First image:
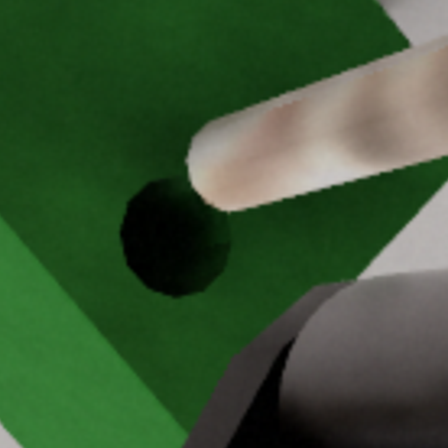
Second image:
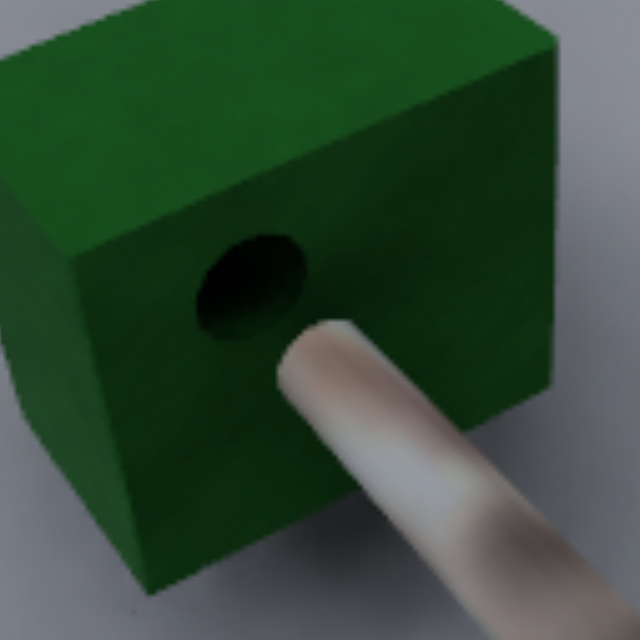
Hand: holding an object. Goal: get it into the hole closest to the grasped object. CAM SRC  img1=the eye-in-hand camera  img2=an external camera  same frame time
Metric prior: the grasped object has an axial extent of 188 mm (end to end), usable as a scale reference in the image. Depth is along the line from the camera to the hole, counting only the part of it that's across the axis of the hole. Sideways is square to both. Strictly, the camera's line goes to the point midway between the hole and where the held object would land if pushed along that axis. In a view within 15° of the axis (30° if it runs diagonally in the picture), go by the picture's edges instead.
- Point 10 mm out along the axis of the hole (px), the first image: (230, 221)
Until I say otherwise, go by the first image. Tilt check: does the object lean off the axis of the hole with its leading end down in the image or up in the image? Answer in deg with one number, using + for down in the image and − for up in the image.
0
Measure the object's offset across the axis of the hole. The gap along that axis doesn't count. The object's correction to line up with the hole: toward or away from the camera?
Toward
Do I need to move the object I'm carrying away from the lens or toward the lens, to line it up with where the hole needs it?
I need to move it toward the lens.
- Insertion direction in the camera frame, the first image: [-0.66, 0.21, 0.72]
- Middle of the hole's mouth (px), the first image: (176, 236)
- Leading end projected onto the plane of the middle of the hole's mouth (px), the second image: (285, 323)
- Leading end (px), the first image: (229, 164)
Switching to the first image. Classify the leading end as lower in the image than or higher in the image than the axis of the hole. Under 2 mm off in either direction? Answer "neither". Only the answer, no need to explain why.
Higher
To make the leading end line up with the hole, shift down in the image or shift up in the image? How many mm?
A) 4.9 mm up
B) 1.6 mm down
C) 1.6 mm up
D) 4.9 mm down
D
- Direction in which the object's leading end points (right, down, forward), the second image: [-0.48, -0.56, 0.67]
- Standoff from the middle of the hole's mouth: 5.8 mm
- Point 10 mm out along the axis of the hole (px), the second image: (313, 353)
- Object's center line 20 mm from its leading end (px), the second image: (453, 505)
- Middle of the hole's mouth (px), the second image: (252, 288)
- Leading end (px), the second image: (319, 359)
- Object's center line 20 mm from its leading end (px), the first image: (348, 127)
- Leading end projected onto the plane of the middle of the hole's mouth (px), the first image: (198, 174)
